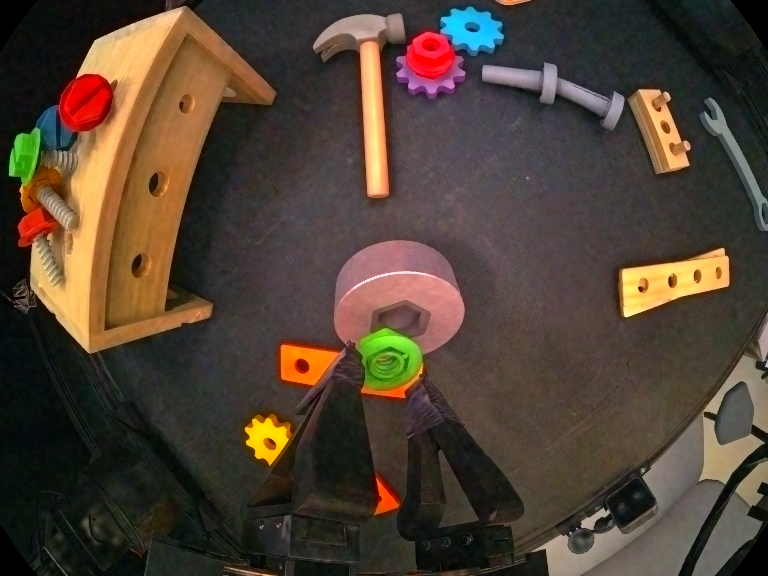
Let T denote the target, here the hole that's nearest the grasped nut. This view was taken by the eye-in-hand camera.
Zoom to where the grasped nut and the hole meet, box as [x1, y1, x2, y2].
[310, 240, 460, 390]
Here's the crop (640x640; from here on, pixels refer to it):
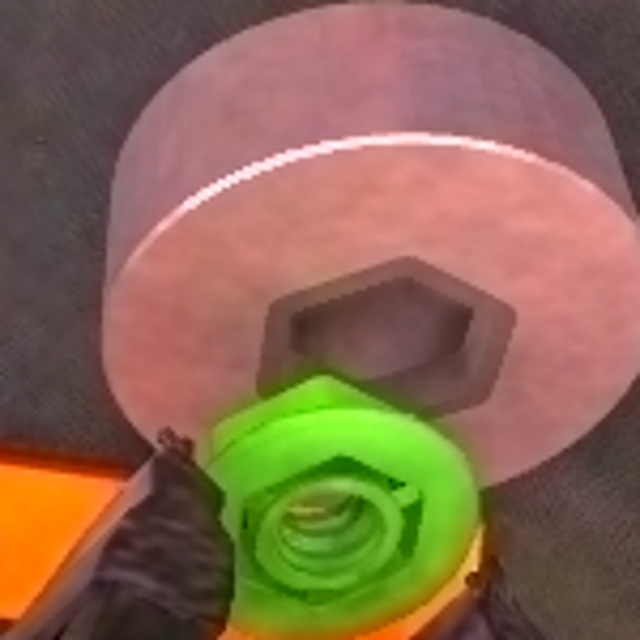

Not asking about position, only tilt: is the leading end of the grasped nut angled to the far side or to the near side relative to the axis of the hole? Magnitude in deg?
15.3° to the far side

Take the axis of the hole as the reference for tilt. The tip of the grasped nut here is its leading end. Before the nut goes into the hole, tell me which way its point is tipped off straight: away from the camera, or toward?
Away

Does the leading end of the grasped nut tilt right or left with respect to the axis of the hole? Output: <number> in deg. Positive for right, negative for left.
-7.9

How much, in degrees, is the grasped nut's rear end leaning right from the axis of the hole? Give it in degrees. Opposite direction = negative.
7.9
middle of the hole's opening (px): (384, 354)
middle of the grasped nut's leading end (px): (310, 470)
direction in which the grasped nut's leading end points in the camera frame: [-0.17, -0.44, 0.88]
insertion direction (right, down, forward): [-0.06, -0.68, 0.73]
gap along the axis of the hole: 17 mm
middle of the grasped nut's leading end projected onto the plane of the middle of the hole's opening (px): (302, 362)
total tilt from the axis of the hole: 17.2°
